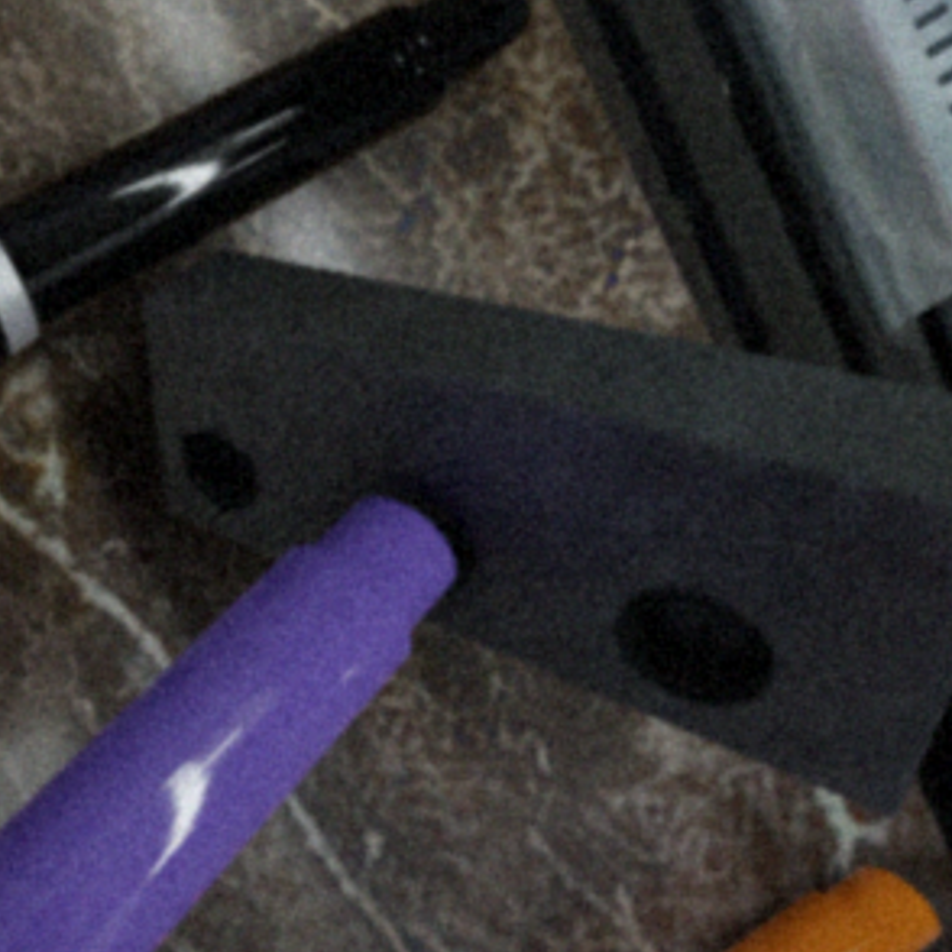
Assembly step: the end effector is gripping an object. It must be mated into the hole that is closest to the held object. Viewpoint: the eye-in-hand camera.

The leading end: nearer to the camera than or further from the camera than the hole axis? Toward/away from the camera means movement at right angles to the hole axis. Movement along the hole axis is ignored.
nearer
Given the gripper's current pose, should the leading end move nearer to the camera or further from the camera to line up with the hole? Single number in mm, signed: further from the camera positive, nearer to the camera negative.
4.4
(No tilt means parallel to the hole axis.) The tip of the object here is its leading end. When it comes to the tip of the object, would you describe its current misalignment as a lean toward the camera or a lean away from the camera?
Toward
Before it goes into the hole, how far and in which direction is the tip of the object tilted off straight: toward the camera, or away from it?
12° toward the camera
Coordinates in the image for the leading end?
(404, 541)
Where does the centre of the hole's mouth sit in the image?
(417, 544)
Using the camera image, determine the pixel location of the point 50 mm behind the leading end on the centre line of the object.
(253, 701)
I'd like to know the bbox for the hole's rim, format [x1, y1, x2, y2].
[363, 493, 474, 595]
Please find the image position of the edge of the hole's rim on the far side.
(388, 573)
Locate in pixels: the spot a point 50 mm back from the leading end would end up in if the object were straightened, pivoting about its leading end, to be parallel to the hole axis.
(266, 680)
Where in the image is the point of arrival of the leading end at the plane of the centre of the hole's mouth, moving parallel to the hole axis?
(418, 527)
